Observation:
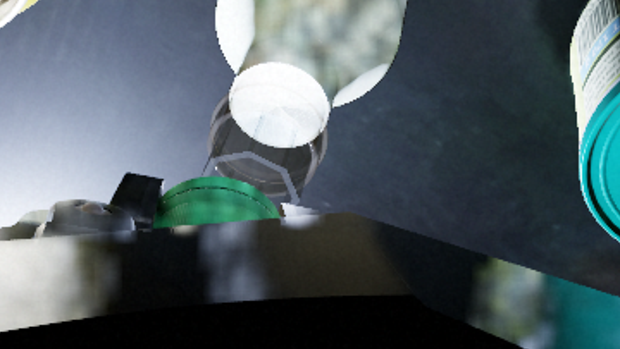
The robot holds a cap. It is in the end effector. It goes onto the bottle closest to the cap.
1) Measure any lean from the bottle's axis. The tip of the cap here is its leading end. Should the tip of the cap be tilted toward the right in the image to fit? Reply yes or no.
yes
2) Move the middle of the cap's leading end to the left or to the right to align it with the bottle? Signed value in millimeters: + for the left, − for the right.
-3.2
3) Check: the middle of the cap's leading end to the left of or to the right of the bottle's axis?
left
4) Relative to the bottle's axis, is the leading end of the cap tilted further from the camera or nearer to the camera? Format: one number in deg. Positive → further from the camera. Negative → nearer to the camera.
6
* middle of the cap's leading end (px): (216,228)
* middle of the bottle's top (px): (247,192)
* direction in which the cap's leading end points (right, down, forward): [0.08, -0.63, 0.77]
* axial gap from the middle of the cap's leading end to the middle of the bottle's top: 12.3 mm
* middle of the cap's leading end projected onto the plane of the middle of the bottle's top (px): (232,187)
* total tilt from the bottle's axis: 10°
